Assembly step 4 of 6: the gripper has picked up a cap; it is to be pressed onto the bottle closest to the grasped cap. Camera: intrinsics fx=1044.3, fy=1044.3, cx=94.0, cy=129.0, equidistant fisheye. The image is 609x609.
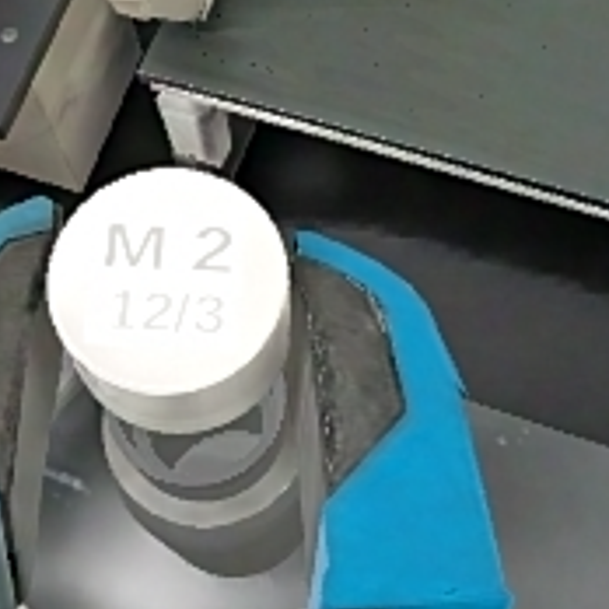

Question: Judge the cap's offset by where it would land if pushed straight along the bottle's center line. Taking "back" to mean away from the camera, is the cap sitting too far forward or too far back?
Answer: too far back

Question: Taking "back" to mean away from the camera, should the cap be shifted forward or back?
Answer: forward
